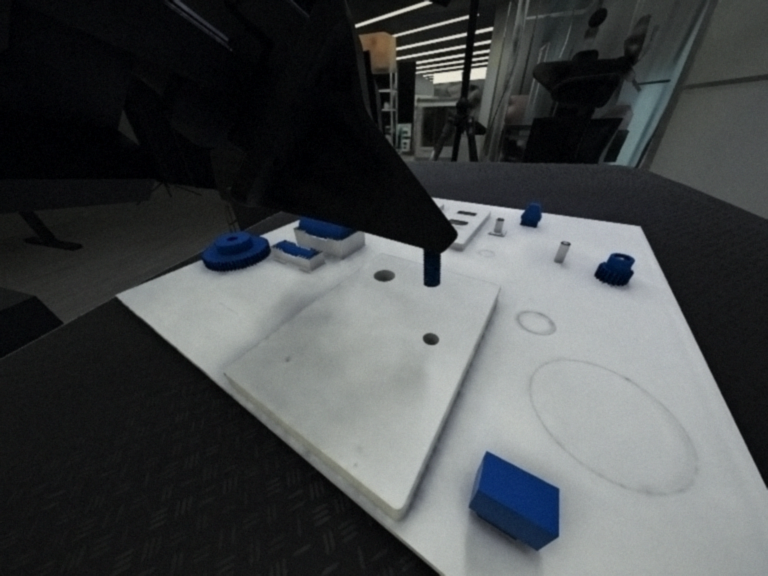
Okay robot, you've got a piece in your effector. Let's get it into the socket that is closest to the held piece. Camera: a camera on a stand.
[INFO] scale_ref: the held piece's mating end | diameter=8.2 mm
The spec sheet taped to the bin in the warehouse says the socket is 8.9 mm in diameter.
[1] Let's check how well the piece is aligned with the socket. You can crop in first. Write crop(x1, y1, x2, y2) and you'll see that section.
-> crop(350, 230, 480, 360)
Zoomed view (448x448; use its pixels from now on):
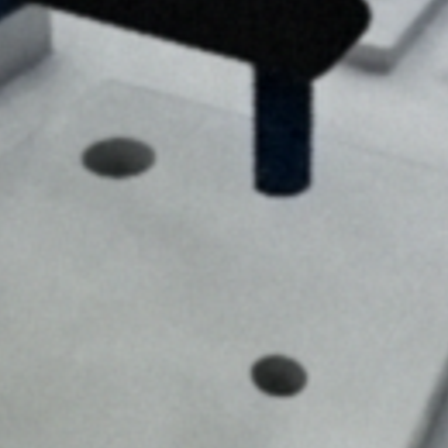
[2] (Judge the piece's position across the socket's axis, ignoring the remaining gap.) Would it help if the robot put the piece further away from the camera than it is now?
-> No
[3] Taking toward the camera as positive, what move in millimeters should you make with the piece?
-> 3 mm
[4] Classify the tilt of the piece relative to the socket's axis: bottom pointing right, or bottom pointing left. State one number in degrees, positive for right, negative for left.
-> 5
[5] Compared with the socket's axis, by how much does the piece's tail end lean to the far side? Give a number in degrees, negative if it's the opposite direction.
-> 9
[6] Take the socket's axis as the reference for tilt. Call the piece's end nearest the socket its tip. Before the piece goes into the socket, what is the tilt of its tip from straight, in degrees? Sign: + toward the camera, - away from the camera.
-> +9°
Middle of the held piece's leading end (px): (282, 185)
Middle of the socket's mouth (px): (279, 375)
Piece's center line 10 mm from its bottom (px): (282, 120)
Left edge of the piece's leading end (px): (253, 184)
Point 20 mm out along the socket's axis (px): (289, 282)
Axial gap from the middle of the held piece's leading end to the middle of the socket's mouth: 35 mm
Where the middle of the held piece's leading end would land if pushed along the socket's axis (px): (264, 359)
